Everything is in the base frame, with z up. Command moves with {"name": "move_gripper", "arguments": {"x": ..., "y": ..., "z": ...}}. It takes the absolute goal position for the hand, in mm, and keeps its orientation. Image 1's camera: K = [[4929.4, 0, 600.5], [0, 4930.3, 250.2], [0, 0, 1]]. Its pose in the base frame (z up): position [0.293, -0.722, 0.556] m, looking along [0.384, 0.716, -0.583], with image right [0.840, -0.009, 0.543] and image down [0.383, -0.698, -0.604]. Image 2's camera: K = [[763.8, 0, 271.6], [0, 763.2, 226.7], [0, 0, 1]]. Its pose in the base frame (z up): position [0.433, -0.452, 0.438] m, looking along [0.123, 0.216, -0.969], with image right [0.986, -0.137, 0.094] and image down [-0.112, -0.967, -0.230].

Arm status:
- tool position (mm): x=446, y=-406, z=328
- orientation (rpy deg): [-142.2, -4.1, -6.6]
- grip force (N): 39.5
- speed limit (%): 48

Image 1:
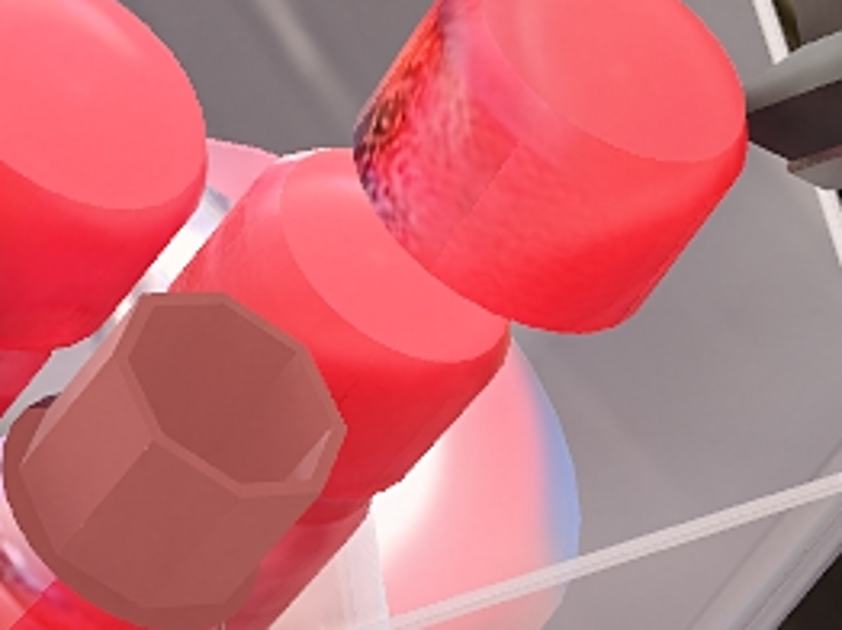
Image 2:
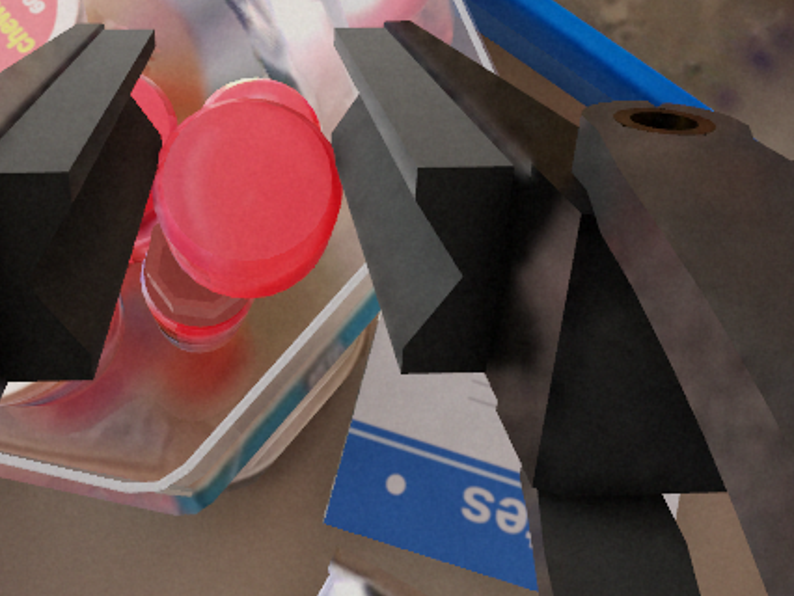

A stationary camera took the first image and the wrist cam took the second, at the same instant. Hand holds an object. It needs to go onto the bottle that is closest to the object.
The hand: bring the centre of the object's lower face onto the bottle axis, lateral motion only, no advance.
{"name": "move_gripper", "arguments": {"x": 438, "y": -406, "z": 328}}
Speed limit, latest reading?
48%
